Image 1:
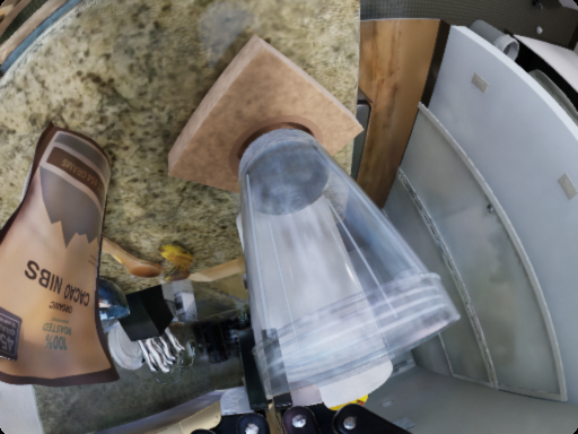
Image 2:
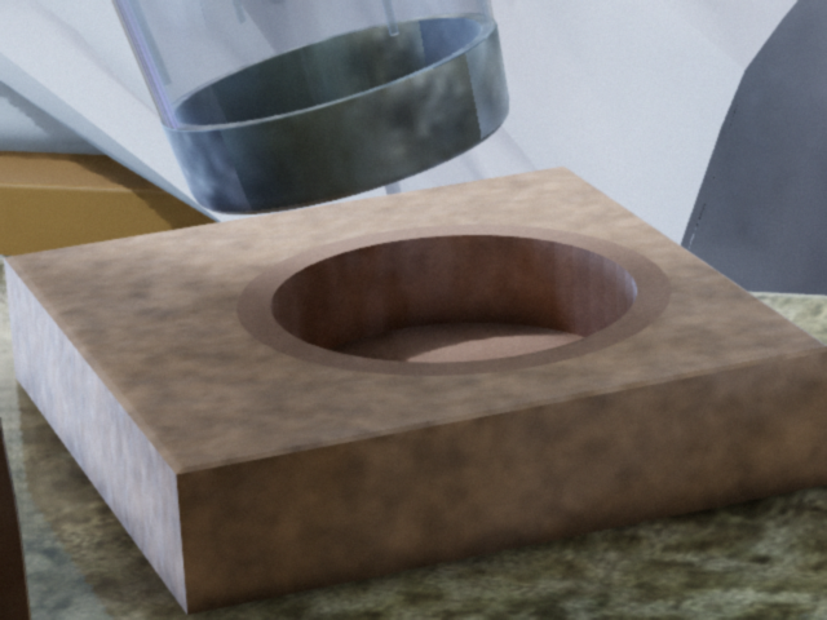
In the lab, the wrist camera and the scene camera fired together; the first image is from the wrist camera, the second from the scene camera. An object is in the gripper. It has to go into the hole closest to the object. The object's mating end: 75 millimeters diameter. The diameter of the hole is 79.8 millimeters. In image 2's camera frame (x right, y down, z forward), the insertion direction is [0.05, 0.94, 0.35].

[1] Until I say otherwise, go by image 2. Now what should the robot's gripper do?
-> Swing the object's tail end 13.1 degrees right and 4.5 degrees closer to the camera, pivoting on its leading end. Move the object 20.0 mm right and 4.1 mm closer to the camera. Then push it straight in.
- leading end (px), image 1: (281, 165)
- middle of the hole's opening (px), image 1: (277, 154)
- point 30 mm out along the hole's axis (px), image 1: (286, 178)
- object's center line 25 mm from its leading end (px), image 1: (289, 184)
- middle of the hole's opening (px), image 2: (453, 295)
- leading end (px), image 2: (354, 160)
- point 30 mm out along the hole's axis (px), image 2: (447, 164)
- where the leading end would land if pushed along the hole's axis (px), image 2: (362, 293)
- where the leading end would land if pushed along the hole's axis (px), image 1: (271, 141)
